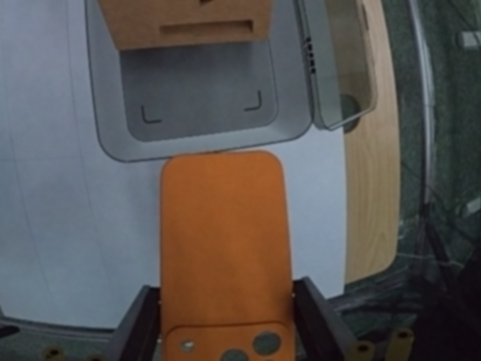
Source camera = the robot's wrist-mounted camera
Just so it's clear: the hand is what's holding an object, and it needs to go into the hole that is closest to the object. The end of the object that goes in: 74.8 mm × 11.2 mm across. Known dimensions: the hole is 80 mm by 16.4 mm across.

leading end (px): (221, 154)
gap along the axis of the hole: 115 mm
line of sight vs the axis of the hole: 43.3°
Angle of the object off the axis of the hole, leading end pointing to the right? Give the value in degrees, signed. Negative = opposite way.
0.5
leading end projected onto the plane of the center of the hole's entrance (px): (212, 26)
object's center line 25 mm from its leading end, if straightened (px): (223, 192)
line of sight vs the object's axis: 73.3°
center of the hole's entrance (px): (206, 29)
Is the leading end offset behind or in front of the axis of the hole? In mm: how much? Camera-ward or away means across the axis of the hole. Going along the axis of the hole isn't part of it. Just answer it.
3 mm in front
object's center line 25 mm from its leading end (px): (223, 193)
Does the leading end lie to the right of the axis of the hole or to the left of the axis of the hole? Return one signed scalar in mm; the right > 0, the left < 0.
5
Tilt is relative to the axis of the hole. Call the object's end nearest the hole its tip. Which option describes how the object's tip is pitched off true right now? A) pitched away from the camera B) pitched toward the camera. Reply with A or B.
B
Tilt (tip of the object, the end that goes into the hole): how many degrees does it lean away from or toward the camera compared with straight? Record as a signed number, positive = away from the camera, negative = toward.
-6.9°
